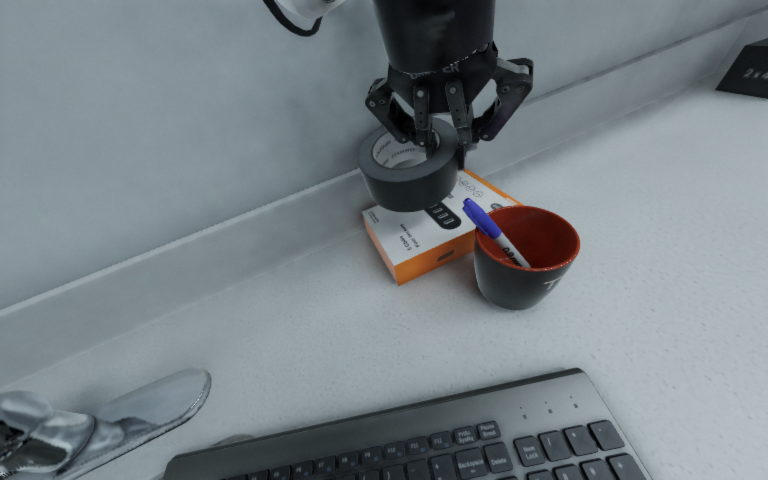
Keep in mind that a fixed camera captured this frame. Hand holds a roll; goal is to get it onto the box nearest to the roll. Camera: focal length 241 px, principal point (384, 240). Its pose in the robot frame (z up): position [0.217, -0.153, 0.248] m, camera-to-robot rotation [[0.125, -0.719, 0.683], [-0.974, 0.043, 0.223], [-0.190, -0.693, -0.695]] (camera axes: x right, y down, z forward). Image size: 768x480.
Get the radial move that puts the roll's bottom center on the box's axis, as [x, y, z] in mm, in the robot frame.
[-1.2, -30.0, 0.0]

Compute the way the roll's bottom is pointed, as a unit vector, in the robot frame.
[0.20, -0.02, -0.98]

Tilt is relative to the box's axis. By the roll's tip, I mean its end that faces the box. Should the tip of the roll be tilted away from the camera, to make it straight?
No

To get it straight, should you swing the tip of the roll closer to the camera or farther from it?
closer

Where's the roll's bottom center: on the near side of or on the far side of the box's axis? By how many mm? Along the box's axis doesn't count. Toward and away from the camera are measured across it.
Unclear from this view: probably between 1.0 mm to the near side and 9.0 mm to the far side. I'd look again from closer, or from another side.

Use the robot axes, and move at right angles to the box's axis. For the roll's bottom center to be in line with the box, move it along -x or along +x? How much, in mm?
Unclear from this view: probably between 5.0 mm -x and 5.0 mm +x. I'd look again from closer, or from another side.

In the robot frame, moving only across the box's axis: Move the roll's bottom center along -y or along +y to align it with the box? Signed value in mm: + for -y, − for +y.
30.0

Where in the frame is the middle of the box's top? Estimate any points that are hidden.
(436, 209)

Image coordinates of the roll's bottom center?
(411, 178)

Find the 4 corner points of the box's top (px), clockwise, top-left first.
(360, 211), (466, 168), (525, 205), (393, 266)

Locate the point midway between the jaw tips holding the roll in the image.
(447, 163)

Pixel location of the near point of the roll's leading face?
(413, 212)

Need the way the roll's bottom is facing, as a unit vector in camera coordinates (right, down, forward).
[0.23, 0.54, 0.81]

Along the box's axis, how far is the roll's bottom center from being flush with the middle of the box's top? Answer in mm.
53.7 mm

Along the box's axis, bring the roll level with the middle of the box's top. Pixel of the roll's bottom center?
(415, 210)
